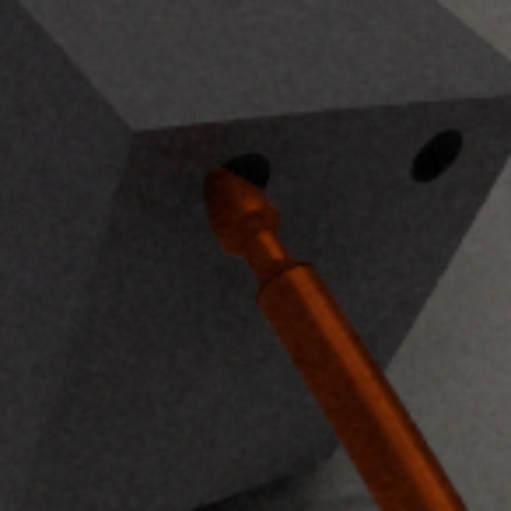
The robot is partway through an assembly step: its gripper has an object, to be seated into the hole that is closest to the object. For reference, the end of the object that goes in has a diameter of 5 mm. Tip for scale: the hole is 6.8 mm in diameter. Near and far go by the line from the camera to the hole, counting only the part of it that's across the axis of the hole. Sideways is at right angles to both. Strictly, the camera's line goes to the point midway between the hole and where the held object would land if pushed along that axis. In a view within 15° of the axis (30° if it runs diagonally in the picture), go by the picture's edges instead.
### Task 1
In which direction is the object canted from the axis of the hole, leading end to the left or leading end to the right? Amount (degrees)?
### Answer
right, 6°
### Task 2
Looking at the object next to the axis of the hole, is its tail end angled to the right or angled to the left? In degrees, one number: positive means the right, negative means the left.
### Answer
-6
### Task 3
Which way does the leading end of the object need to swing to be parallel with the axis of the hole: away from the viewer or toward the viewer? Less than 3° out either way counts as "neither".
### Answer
neither
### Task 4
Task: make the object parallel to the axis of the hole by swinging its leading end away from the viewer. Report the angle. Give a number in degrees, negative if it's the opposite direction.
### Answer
1
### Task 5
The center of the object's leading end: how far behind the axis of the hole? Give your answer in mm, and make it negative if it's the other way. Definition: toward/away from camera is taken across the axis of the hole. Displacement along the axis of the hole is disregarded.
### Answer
-5.0
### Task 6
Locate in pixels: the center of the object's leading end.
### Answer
(214, 175)
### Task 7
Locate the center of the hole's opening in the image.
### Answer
(236, 185)
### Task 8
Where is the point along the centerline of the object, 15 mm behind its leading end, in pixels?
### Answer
(309, 323)
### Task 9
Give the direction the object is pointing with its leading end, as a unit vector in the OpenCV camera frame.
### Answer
[-0.39, -0.79, 0.48]
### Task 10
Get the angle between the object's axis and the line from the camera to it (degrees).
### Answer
56°
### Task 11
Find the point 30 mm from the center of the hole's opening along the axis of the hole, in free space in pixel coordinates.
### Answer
(468, 461)
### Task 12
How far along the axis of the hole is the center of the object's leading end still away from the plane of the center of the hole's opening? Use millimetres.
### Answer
1.3 mm
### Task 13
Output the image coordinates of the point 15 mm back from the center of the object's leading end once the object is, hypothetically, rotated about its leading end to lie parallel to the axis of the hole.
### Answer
(327, 307)
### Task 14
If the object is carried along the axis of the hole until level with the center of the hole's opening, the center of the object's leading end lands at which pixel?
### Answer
(205, 165)
